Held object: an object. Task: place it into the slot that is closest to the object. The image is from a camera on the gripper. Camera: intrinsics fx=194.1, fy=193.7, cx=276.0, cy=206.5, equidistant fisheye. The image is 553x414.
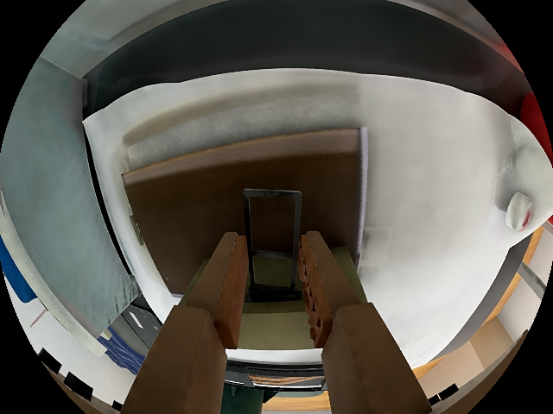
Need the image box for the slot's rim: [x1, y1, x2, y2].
[246, 291, 299, 302]
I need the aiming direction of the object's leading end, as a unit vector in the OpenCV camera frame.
[0.00, 0.92, 0.39]
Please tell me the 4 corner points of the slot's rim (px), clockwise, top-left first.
[249, 293], [299, 291], [299, 299], [246, 302]
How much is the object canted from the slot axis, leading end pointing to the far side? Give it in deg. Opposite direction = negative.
4
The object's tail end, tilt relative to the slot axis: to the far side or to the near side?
Near side
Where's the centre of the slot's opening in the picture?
[273, 297]
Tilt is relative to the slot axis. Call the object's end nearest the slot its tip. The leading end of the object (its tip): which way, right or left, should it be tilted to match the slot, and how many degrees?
Right, 9°
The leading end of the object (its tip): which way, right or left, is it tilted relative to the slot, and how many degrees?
Left, 9°
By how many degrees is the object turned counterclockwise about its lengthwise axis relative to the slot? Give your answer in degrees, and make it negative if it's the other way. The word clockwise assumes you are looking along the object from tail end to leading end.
-4
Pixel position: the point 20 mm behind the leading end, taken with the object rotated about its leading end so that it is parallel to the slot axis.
[262, 253]
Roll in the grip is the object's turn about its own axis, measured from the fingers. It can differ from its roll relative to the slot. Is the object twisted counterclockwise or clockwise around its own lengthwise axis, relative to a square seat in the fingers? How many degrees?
10 degrees clockwise
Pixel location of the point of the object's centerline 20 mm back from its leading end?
[271, 254]
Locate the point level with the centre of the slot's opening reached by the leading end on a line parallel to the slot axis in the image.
[273, 297]
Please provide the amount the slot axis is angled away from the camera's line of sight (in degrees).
43
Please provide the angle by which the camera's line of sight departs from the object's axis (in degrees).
42
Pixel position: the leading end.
[272, 293]
